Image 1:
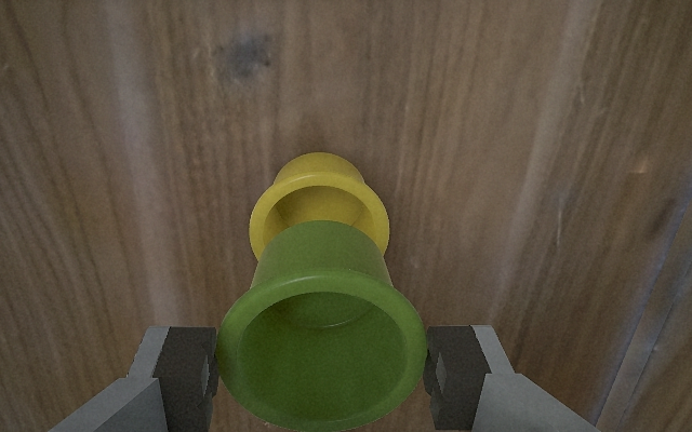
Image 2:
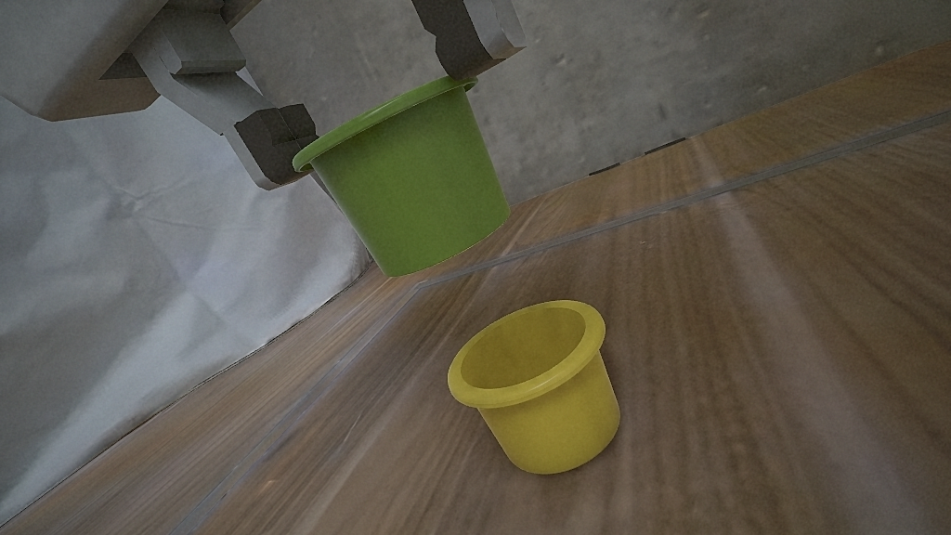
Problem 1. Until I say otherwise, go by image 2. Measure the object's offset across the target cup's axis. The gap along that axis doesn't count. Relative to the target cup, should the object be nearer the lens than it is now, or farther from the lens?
Farther
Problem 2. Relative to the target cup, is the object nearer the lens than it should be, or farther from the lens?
Nearer
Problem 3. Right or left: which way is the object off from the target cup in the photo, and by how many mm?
Left, 6.4 mm
